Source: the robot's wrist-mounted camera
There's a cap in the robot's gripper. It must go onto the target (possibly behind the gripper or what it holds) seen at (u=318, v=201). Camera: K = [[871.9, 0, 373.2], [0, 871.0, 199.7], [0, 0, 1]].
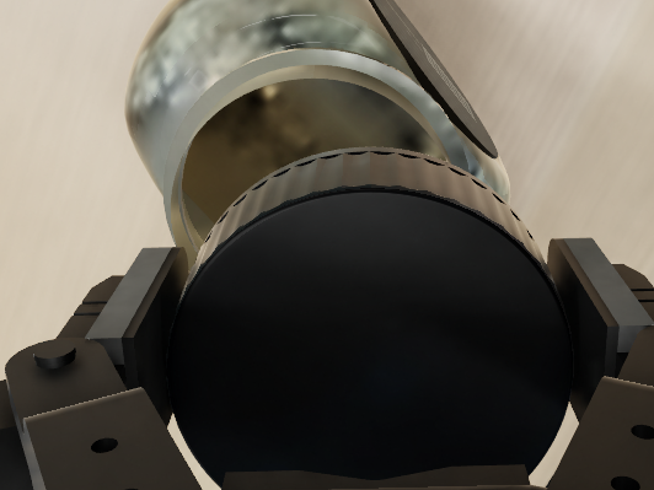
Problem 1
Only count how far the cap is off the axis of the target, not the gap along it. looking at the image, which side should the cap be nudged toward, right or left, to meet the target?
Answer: left

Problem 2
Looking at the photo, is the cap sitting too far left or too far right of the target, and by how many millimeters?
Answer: Too far right, 10.0 mm

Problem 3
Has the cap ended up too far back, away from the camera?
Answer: Yes

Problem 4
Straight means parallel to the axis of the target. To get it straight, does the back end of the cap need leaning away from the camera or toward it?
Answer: Away from the camera

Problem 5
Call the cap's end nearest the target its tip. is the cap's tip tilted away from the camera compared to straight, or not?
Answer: yes

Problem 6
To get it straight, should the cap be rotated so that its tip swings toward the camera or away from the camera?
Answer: Toward the camera
